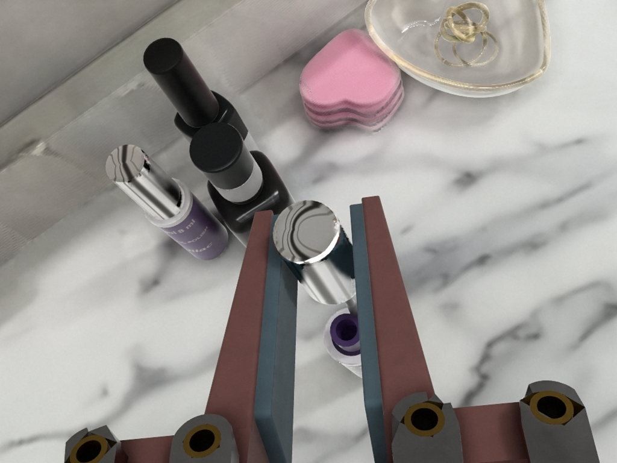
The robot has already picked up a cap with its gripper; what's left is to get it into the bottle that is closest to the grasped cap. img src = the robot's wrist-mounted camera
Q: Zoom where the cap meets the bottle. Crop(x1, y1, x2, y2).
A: crop(310, 270, 410, 370)
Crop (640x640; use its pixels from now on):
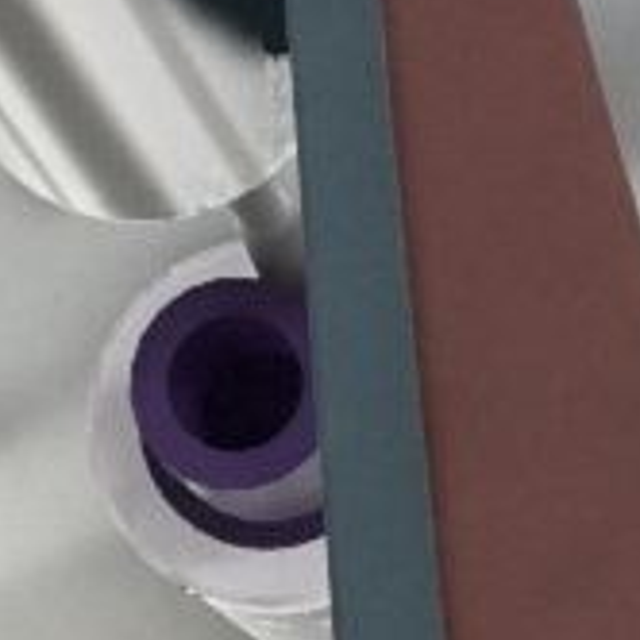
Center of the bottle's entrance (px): (235, 383)

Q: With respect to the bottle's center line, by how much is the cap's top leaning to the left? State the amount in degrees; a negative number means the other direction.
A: 1

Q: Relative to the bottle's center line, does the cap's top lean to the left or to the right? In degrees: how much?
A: 1° left
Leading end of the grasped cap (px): (296, 266)

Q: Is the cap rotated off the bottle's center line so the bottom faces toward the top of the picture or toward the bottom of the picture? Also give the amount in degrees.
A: 0°

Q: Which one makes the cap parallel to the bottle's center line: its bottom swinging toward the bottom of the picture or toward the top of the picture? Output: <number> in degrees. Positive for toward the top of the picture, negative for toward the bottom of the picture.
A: 0
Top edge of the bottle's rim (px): (233, 314)

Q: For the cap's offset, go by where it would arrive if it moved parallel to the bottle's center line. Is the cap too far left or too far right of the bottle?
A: right

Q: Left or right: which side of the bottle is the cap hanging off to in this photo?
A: right
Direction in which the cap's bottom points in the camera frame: [0.20, 0.32, 0.93]
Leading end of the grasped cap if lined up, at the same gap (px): (233, 380)
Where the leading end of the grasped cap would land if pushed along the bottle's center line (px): (298, 268)

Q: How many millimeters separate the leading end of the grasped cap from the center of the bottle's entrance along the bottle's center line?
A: Unclear from nearly end-on: about 0 to 5 mm. A side view would settle it.

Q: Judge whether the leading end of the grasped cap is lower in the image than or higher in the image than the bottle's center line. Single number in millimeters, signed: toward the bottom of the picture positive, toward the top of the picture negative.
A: -5.9
